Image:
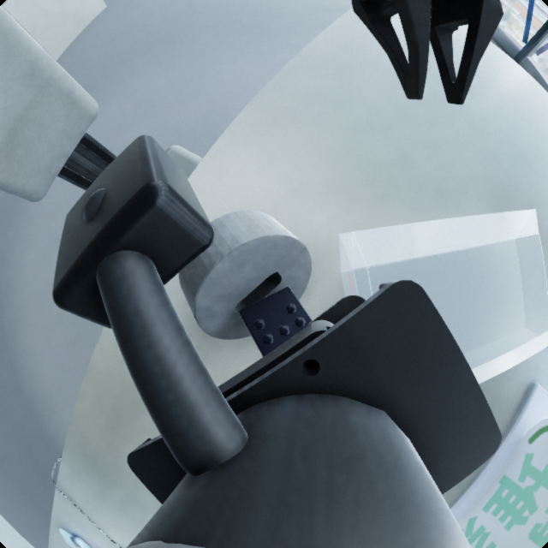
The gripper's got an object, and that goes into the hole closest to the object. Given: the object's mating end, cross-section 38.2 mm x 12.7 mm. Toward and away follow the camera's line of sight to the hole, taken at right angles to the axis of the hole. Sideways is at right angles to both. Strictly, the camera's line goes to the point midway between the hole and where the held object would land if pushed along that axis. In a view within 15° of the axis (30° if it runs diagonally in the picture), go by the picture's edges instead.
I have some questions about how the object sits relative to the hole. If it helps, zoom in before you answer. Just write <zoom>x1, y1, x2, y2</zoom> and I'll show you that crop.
<zoom>180, 240, 290, 350</zoom>
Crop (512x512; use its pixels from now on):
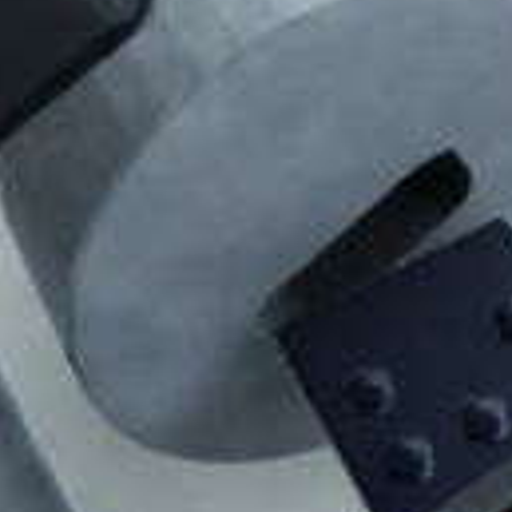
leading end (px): (390, 282)
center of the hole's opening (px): (364, 253)
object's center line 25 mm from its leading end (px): (475, 421)
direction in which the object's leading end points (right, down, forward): [-0.48, -0.73, 0.49]
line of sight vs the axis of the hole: 52°
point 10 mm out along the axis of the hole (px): (398, 297)
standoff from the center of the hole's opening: 5 mm
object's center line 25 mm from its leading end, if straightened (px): (482, 401)
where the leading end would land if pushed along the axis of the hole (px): (374, 261)
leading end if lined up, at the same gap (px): (381, 274)

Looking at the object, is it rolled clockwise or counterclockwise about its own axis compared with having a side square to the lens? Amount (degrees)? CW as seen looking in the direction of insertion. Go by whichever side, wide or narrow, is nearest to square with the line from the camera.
clockwise, 11°

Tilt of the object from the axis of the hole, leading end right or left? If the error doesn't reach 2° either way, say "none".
right

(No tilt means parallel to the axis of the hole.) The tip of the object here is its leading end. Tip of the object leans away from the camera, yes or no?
No

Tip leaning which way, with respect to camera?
Toward the camera.

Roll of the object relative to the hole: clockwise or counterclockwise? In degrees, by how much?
clockwise, 21°

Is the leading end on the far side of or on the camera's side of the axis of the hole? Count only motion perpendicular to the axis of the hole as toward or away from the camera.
far side
